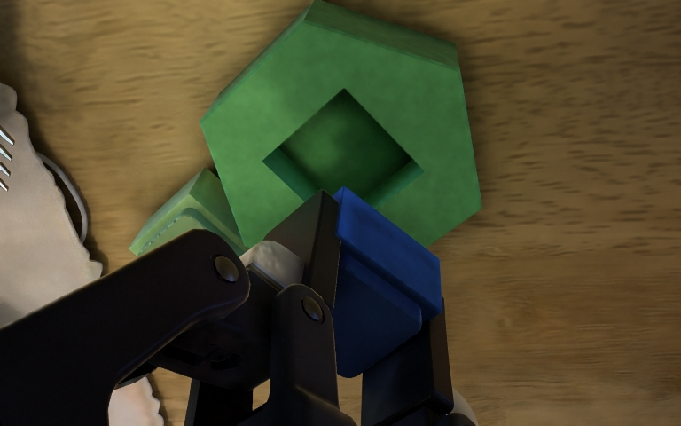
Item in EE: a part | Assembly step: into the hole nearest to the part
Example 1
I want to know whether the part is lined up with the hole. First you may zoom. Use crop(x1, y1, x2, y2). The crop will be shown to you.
crop(200, 10, 560, 370)
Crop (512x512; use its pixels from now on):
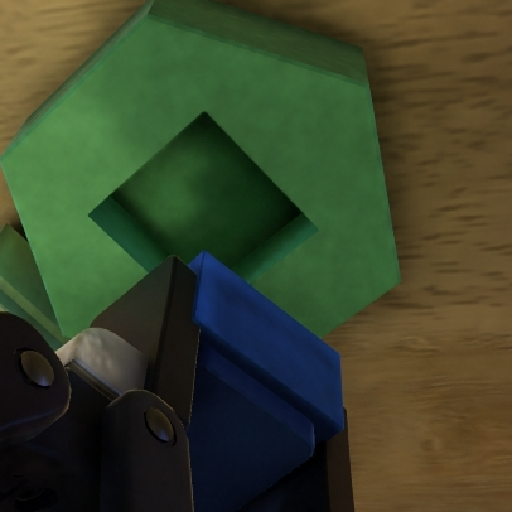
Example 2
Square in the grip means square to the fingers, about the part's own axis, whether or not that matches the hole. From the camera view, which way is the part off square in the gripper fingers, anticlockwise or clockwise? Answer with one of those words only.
anticlockwise
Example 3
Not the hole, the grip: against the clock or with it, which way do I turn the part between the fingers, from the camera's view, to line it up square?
with
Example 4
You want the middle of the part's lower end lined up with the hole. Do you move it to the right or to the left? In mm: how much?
Left, 6 mm
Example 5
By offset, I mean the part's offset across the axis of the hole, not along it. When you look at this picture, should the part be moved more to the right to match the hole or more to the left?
left
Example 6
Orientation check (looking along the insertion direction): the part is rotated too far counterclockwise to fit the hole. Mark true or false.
True
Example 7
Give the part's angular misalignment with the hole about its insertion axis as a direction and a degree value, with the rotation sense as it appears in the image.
anticlockwise 5 deg
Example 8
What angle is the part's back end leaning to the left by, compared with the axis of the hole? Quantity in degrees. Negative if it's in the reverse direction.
-1
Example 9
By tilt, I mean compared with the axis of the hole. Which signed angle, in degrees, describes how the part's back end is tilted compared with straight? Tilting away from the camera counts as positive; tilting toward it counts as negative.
+5°
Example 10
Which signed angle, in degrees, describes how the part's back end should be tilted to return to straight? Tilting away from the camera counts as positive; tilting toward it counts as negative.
-5°
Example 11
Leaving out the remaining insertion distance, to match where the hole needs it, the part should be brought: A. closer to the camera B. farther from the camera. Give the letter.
A
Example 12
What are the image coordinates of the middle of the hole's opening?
(202,222)
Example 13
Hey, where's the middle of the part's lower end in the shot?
(214,355)
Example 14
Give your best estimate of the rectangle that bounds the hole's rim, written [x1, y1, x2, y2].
[86, 110, 319, 321]
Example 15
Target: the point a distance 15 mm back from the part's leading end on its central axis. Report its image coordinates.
(208,411)
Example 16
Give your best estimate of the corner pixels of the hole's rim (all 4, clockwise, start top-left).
(86,214), (204,110), (319,230), (200,321)
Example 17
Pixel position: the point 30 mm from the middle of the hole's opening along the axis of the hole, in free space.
(186,298)
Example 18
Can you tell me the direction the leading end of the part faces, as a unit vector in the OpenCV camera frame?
[0.08, -0.57, 0.82]
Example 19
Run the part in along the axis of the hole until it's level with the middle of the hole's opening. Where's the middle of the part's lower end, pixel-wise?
(225,274)
